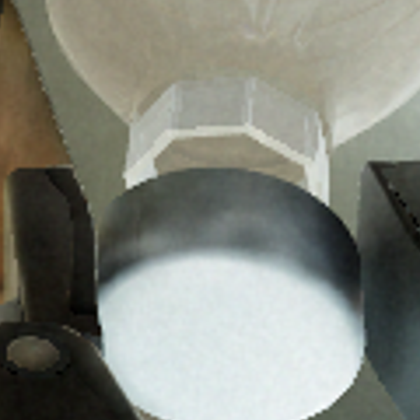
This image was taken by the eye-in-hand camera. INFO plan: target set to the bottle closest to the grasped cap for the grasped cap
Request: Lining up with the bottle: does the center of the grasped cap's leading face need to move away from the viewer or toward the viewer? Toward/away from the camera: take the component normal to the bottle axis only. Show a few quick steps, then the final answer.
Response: Leading end at x=221, y=262, bottle at x=225, y=198
Gap along the axis ≈ 13.4 mm
Pushed straight on, it lands at x=227, y=181
Its miss has a component of 17.1 px toward the viewer
Scale that way ≈ 5.98 px/mm
Offset = 17.1 / 5.98 = 2.9 mm
=> away

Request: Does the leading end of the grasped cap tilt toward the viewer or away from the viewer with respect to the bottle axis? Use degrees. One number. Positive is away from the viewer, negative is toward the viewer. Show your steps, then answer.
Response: Leading end at x=221, y=262
10 mm back along its center line: x=218, y=328
If it were straight, that would be at x=216, y=329
The difference has a component of 1.0 px toward the viewer
At about 6.16 px/mm, that's 1.0 / 6.16 = 0.2 mm
Its rear end leans asin(0.2 / 10) = 1° that way, so its leading end points away from the viewer
=> 1
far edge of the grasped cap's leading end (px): x=215, y=350
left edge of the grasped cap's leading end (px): x=88, y=249
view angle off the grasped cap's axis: 46 deg
